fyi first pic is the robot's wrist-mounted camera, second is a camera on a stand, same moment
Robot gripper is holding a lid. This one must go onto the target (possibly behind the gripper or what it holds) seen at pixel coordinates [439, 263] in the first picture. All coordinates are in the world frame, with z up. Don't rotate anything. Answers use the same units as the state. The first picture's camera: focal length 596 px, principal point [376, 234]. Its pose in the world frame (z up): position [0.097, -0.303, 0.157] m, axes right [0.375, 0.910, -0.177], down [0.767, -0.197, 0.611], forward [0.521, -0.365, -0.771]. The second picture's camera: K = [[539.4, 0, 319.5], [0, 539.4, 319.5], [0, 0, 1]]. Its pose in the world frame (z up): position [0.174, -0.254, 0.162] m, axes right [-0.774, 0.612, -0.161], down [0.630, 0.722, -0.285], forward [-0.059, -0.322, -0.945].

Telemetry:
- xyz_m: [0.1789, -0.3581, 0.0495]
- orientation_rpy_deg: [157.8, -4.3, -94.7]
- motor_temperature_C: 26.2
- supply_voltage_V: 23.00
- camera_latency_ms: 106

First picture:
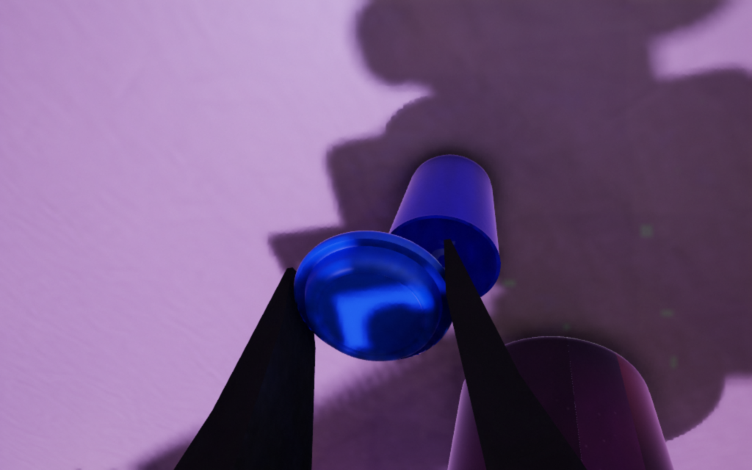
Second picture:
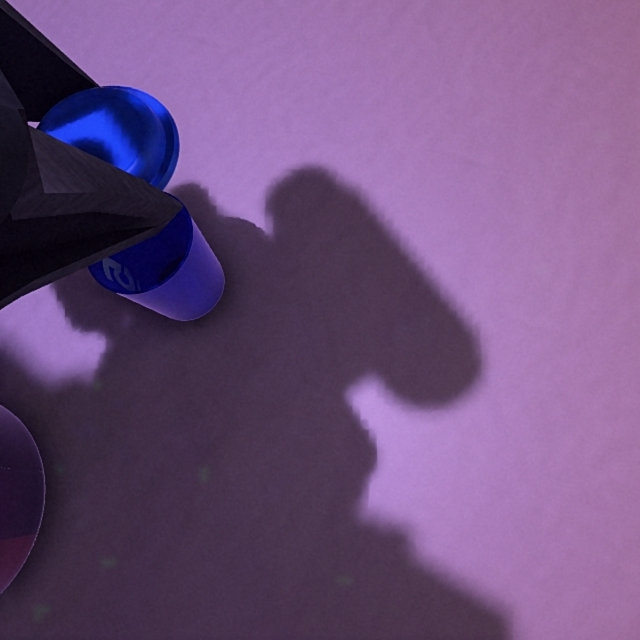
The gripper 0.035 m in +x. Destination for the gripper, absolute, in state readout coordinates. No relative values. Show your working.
Now at [0.1789, -0.3581, 0.0495]
Move by [0.0350, 0.0000, 0.0000]
x: 0.1789 + 0.0350 = 0.2139
y: -0.3581 + 0.0000 = -0.3581
z: 0.0495 + 0.0000 = 0.0495
Answer: [0.2139, -0.3581, 0.0495]
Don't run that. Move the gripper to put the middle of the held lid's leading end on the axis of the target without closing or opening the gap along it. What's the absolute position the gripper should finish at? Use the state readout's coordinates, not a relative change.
[0.1867, -0.3462, 0.0495]
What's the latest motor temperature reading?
26.2 C
